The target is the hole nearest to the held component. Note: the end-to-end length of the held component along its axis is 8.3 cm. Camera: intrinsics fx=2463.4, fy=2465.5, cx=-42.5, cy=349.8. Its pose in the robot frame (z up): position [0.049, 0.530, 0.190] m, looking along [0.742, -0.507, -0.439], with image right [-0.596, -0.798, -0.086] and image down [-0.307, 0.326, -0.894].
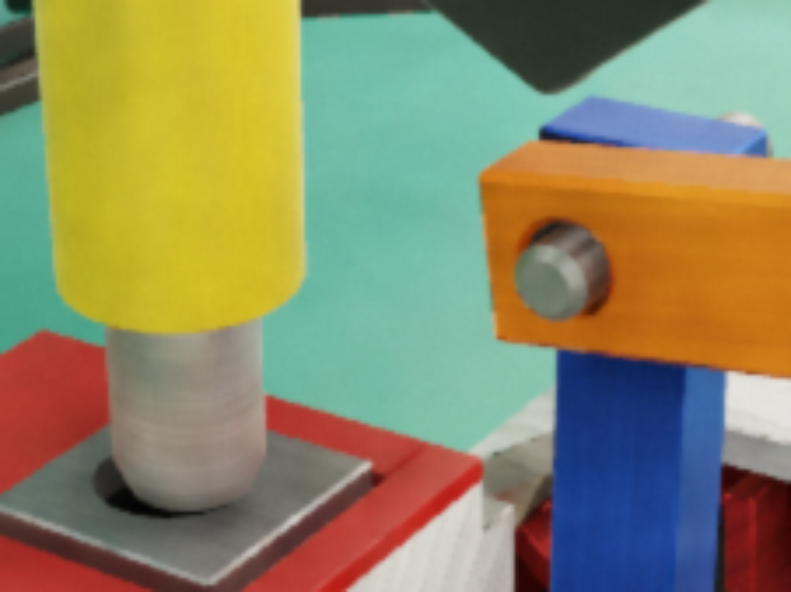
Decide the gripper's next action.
Swing the held component's upper end 3° farther from the camera, pivoting on its bottom. Move the held component 1.8 mm left and 2.4 mm farther from the camera. Then push it straight in.
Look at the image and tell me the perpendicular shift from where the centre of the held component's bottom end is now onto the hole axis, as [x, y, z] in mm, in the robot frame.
[3.0, -0.1, 0.0]
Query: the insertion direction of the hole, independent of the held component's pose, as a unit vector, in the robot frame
[0.00, 0.00, -1.00]
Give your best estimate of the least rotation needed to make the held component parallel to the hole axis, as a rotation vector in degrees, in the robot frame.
[2, 2, 0]
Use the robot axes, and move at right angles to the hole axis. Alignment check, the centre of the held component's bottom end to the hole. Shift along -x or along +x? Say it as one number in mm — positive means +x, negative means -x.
3.0
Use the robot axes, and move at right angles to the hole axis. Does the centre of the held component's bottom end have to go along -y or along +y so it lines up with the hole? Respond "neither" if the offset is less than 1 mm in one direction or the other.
neither
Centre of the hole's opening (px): (170, 478)
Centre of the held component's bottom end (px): (190, 477)
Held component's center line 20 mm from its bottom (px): (180, 285)
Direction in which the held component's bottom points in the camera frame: [0.09, 0.87, 0.48]
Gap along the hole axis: 1.3 mm
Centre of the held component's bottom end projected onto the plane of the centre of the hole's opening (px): (191, 490)
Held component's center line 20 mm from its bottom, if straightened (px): (180, 281)
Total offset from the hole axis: 3.0 mm
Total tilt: 3°
